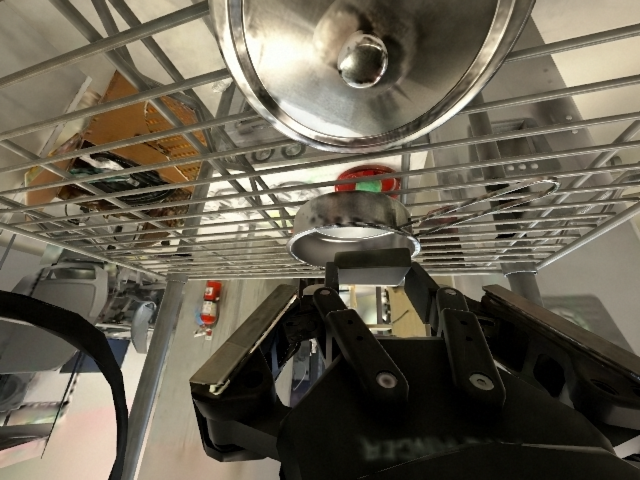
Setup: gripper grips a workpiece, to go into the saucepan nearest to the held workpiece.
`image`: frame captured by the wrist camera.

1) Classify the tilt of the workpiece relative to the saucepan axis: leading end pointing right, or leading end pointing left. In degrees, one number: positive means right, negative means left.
-3

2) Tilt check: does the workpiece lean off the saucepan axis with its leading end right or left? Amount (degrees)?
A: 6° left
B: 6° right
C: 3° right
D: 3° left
D

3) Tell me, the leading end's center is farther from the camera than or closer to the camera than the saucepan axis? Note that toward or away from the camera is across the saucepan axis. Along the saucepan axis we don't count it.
closer

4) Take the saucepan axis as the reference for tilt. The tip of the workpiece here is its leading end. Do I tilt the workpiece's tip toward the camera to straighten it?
Yes.

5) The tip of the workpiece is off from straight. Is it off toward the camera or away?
away
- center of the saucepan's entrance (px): (351, 253)
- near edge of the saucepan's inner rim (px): (348, 227)
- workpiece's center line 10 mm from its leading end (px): (372, 271)
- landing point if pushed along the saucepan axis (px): (370, 247)
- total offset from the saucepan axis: 18 mm
